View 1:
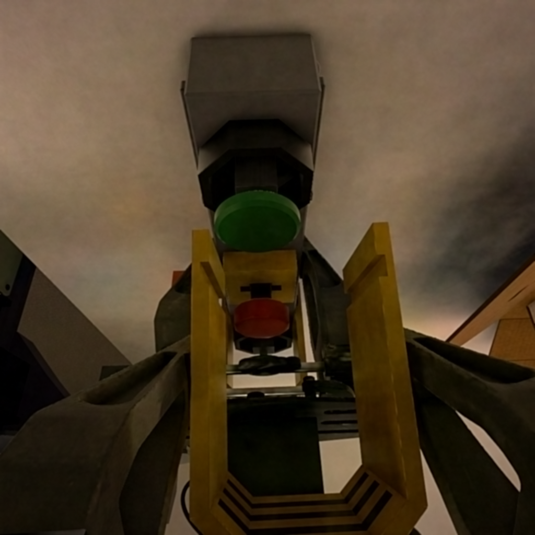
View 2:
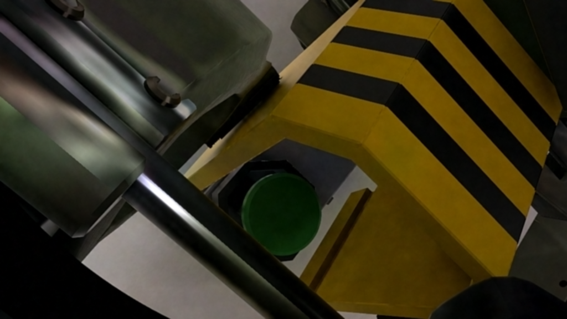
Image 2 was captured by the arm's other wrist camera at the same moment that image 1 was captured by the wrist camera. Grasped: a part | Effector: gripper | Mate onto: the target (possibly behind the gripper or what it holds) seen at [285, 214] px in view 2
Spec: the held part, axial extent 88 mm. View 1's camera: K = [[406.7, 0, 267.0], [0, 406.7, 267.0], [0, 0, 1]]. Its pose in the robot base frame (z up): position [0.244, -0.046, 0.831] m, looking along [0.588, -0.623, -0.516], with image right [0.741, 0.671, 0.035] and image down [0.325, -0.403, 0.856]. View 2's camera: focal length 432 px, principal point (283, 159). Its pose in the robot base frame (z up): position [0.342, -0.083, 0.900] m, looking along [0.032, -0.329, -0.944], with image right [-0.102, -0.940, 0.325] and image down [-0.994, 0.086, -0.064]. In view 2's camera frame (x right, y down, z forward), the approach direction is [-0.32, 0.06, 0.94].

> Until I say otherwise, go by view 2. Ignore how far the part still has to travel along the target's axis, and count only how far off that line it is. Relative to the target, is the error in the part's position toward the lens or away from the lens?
Toward the lens
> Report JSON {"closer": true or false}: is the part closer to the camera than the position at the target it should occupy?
{"closer": true}
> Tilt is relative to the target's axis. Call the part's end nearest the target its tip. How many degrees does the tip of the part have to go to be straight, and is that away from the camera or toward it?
8°, away from the camera
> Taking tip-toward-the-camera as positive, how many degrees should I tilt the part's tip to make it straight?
-8 degrees
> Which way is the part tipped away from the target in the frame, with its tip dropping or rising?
dropping
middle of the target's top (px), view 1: (257, 231)
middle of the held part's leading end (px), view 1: (286, 252)
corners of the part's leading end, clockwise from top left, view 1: (191, 229), (388, 221), (354, 268), (212, 274)
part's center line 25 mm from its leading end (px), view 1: (290, 322)
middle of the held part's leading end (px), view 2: (273, 198)
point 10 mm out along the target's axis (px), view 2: (294, 215)
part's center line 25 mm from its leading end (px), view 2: (309, 184)
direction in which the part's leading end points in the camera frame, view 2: [-0.46, 0.25, 0.85]
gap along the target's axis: 10 mm
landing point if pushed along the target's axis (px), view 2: (265, 197)
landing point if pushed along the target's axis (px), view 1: (285, 229)
